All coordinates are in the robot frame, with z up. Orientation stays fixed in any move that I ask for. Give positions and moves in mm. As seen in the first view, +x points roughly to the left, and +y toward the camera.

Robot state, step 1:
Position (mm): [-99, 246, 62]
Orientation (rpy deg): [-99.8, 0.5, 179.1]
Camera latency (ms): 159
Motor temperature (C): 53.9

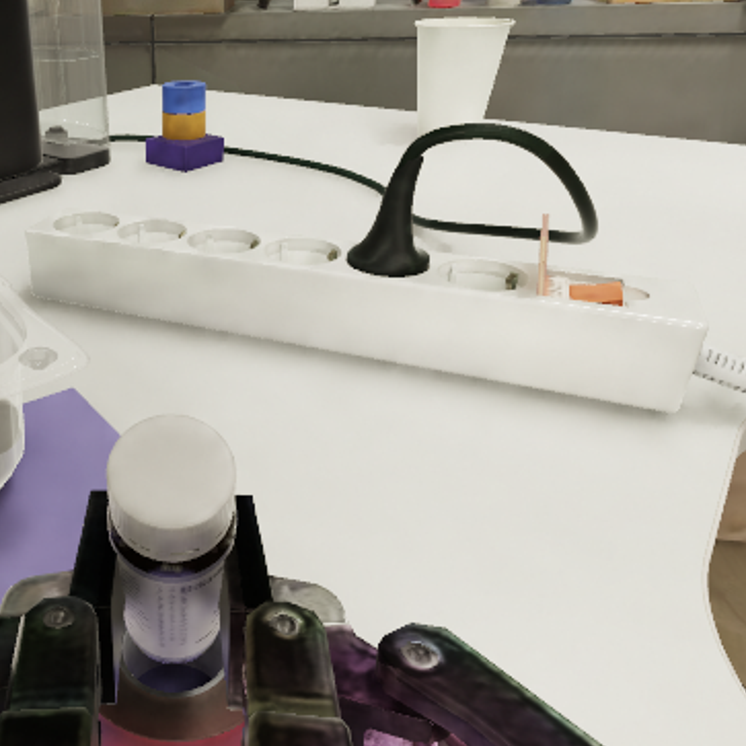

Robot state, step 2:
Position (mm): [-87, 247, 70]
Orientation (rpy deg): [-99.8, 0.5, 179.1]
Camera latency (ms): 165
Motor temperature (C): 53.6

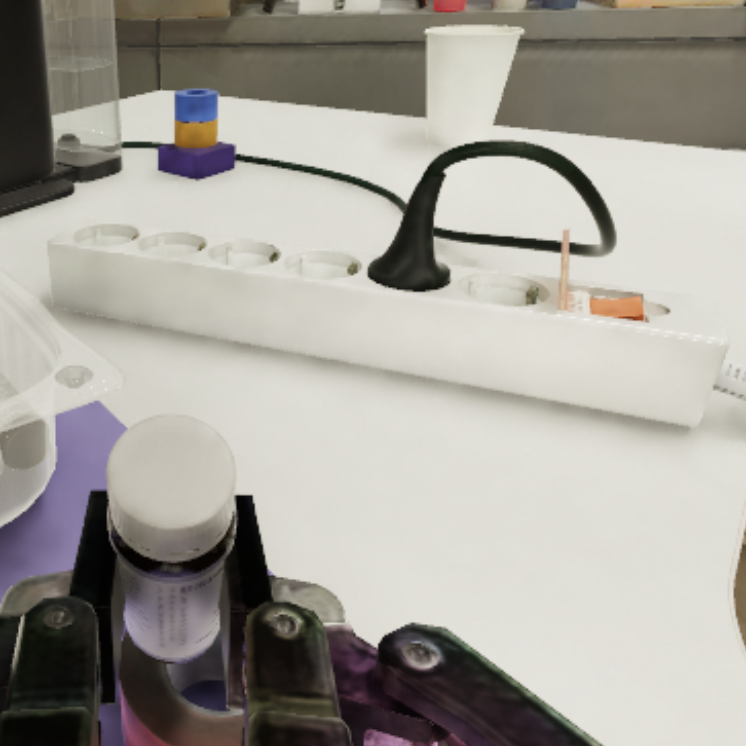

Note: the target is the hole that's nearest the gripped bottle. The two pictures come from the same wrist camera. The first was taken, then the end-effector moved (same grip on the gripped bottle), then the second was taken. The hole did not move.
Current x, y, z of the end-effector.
[-87, 247, 70]
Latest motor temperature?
53.6 C
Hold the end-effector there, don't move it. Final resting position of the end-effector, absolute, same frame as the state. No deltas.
[-87, 247, 70]
